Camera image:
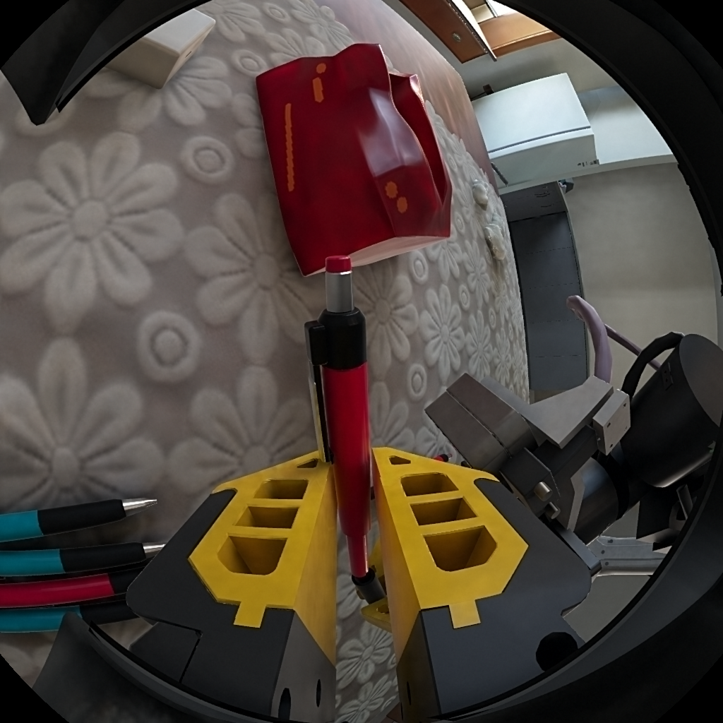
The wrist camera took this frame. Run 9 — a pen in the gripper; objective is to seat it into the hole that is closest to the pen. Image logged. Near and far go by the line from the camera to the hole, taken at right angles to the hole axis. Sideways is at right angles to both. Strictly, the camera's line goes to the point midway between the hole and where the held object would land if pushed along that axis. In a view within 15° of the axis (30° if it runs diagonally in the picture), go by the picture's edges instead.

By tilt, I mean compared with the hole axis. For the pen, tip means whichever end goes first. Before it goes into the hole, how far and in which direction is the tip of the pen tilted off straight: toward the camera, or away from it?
6.7° away from the camera
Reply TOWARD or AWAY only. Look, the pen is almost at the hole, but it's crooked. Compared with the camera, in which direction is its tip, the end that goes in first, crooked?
AWAY
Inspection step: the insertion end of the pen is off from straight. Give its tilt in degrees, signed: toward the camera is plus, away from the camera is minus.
-6.7°
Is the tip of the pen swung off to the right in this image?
No.
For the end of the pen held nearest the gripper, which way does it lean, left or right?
right
